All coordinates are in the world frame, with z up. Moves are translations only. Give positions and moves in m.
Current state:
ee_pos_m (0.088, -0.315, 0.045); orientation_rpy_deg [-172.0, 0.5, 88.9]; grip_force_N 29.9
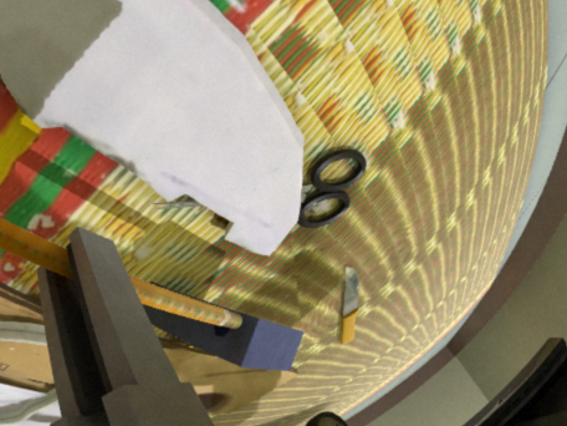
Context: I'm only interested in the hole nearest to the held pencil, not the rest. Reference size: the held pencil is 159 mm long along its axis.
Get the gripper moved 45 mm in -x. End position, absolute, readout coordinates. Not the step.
(0.043, -0.315, 0.045)
